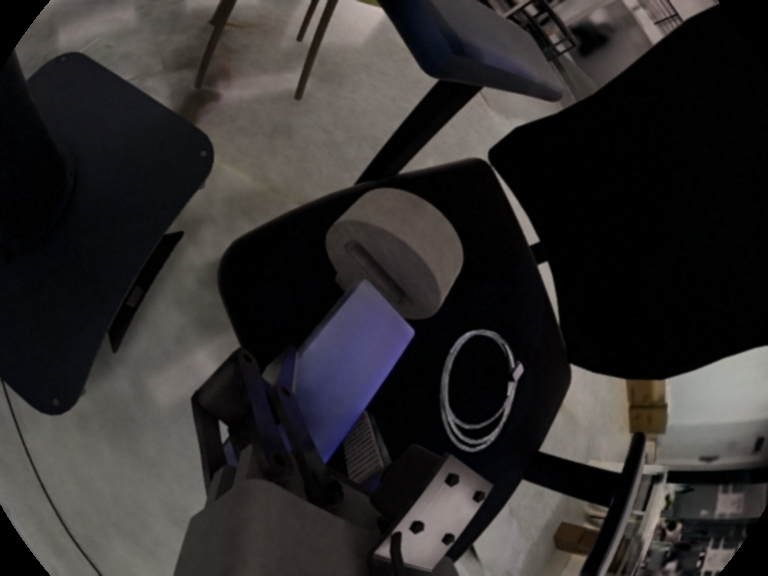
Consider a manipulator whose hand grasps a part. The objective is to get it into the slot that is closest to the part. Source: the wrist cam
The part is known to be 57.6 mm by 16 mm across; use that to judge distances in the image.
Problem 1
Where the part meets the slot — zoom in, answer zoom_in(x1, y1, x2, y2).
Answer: zoom_in(230, 210, 510, 490)
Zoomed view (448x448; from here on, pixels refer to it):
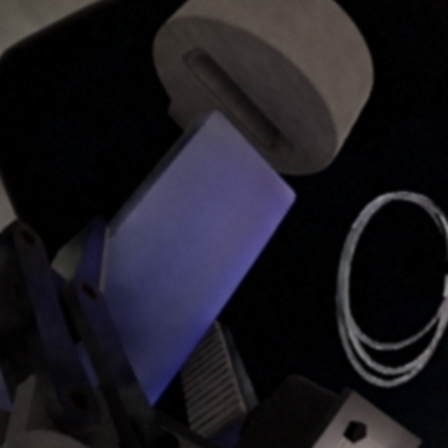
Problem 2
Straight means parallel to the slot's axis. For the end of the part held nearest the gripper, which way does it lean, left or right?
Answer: left
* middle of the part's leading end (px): (251, 153)
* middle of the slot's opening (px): (238, 104)
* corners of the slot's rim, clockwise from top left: (184, 62), (204, 51), (292, 145), (268, 150)
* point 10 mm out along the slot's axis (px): (227, 119)
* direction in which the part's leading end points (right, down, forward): [0.54, -0.69, 0.48]
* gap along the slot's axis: 17 mm
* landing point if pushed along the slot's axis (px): (270, 126)
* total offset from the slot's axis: 18 mm
